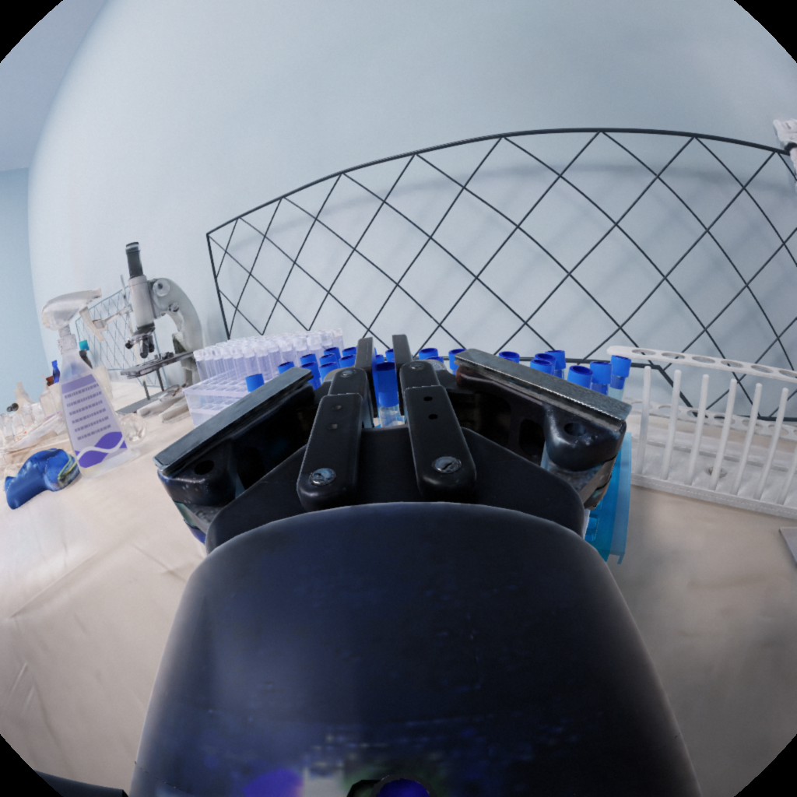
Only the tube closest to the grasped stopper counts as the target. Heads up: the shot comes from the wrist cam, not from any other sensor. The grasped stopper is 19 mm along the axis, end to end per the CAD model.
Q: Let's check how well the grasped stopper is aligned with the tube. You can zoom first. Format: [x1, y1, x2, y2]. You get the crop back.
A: [340, 350, 440, 450]
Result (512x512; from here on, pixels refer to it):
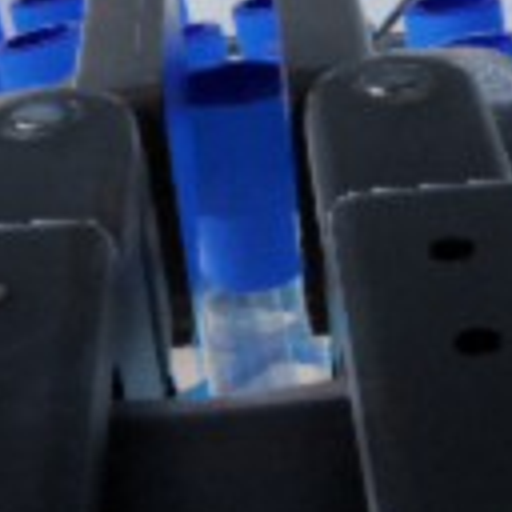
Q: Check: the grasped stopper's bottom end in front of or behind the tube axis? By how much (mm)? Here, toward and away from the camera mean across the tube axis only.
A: 0.1 mm in front
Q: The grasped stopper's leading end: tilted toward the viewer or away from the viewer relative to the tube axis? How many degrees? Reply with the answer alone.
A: 3 deg away
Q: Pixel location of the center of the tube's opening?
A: (258, 299)
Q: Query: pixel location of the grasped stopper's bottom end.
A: (256, 272)
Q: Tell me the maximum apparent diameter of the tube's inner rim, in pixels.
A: 105
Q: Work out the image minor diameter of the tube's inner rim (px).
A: 37
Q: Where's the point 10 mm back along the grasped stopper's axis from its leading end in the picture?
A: (244, 172)
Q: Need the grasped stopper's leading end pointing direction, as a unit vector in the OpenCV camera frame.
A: [0.11, 0.92, 0.38]
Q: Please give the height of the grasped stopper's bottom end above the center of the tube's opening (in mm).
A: 2.7
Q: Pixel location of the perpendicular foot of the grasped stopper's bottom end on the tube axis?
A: (255, 272)
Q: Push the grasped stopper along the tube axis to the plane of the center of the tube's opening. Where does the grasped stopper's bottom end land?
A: (260, 299)
